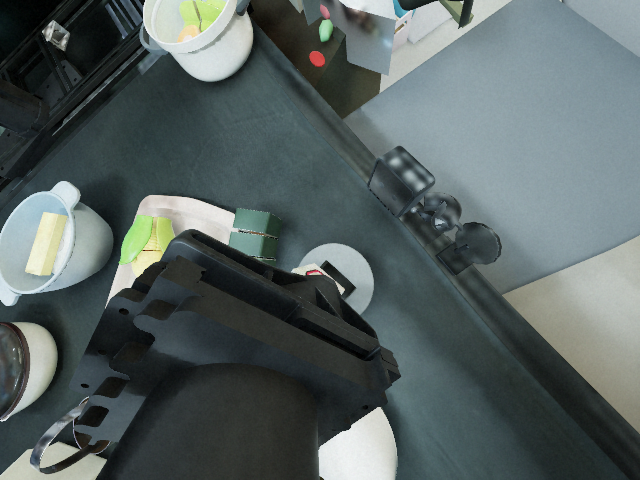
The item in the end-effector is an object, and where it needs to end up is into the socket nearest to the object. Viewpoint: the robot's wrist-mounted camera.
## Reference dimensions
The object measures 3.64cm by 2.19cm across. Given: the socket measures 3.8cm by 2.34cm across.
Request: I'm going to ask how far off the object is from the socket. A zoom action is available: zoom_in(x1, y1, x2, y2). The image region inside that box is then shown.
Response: zoom_in(250, 230, 360, 340)
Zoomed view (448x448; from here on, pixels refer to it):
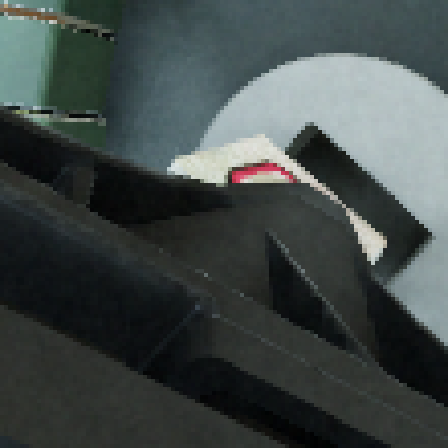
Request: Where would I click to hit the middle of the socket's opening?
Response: (338, 214)
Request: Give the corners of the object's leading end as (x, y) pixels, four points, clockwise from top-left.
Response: (262, 135), (389, 242), (335, 315), (216, 206)
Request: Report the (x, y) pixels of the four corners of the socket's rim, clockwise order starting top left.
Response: (311, 119), (436, 235), (366, 313), (244, 194)
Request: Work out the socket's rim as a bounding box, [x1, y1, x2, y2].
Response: [244, 119, 436, 313]
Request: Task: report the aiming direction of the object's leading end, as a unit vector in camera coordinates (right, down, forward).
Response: [0.43, -0.02, 0.90]
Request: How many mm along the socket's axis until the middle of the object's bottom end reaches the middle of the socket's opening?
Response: Unclear from nearly end-on: roughly 0 to 18 mm. A side view would help.
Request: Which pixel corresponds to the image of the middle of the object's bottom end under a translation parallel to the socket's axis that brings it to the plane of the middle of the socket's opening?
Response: (303, 221)
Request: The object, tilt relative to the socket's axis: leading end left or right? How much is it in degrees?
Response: Hard to tell from this view: probably between 3° right and 41° right. I'd look again from closer, or from another side.
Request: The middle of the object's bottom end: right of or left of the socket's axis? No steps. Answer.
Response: Left
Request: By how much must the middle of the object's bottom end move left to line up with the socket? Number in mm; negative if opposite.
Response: -7.9
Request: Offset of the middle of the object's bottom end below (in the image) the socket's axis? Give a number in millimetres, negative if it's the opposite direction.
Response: 1.6
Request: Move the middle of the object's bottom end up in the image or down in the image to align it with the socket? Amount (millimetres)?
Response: 1.6 mm up
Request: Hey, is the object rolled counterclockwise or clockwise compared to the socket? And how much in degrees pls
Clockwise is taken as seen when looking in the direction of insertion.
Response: 5° counterclockwise
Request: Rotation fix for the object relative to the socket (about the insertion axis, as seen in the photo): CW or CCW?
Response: CW
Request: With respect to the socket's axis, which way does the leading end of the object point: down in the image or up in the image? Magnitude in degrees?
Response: Hard to tell from this view: somewhere between 31° up and 8° down. A closer look or another angle would help.
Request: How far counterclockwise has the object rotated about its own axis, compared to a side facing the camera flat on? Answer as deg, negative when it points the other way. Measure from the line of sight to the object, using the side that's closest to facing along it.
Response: 25
